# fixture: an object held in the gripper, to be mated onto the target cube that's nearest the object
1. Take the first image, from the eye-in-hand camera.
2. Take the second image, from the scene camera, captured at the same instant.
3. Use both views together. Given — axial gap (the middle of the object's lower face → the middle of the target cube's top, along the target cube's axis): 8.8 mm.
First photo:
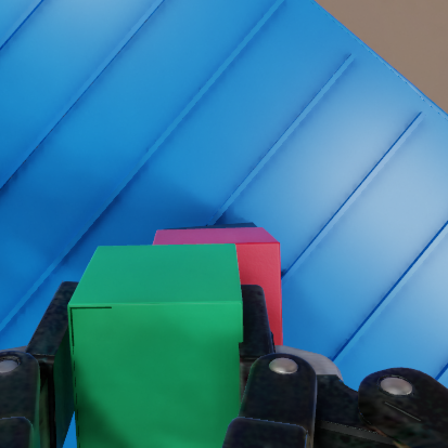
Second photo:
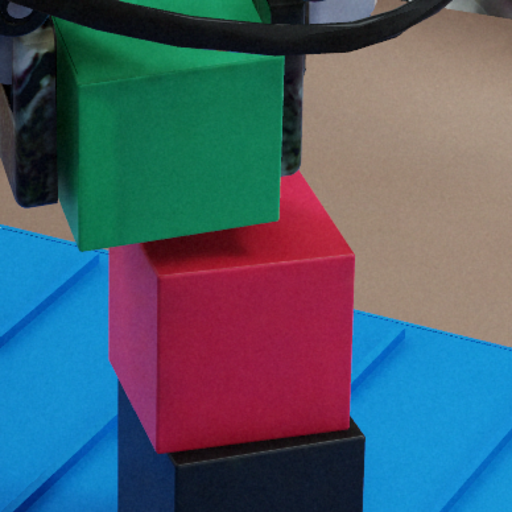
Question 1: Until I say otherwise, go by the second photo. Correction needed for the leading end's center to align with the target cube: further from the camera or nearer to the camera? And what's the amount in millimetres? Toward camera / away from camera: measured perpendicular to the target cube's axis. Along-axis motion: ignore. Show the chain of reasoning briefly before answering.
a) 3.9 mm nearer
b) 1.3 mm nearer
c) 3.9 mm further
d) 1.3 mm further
The second photo: leading end at (154, 176), target cube at (230, 219)
The first photo: leading end at (168, 309), target cube at (217, 308)
Let g be the gap along the axis, d the offset away from the second photo's camera, and s the offset to the right in the second photo
s ≈ -13.4 mm
In the second photo it looks 7.2 mm out along the axis: 0.89 g + 0.45 d + 0.01 s = 7.2
In the first photo it looks -2.9 mm out along the axis: 0.24 g - 0.86 d + 0.46 s = -2.9
Solving: g = 8.9 mm, d = -1.3 mm
=> d

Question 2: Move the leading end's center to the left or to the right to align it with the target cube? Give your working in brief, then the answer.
Leading end at (154, 176), target cube at (230, 219)
Gap along the axis ≈ 8.8 mm
Pushed straight on, it lands at (153, 221)
Its miss has a component of 76.7 px to the left
Scale that way ≈ 5.74 px/mm
Offset = 76.7 / 5.74 = 13.4 mm
=> right

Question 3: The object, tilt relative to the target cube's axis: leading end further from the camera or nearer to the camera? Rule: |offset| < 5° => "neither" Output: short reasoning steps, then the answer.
If it were straight, the object would be seen about 64° from end-on
It's seen about 52° from end-on
Its back end leans 64 - 52 = 12° nearer to the camera, so its leading end points further from the camera
=> further
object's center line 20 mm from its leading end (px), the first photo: (163, 347)
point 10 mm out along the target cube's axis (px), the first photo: (220, 317)
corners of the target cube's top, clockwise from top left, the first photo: (151, 245), (280, 241), (284, 371), (154, 376)
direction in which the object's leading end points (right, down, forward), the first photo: [0.03, -0.17, 0.99]
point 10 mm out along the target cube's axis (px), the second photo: (231, 168)
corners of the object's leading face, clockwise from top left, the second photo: (31, 132), (225, 103), (280, 222), (79, 253)
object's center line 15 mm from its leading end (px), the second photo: (154, 107)
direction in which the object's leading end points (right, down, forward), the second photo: [-0.06, 0.77, 0.63]
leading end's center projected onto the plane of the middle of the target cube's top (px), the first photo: (169, 301)

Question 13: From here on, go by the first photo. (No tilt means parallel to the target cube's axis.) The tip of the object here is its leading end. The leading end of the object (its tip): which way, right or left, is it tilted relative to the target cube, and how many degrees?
Right, 3°

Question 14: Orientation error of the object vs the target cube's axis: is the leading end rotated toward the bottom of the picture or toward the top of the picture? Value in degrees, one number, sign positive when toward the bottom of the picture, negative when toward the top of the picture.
-11

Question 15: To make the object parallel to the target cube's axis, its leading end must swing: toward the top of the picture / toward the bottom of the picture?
down
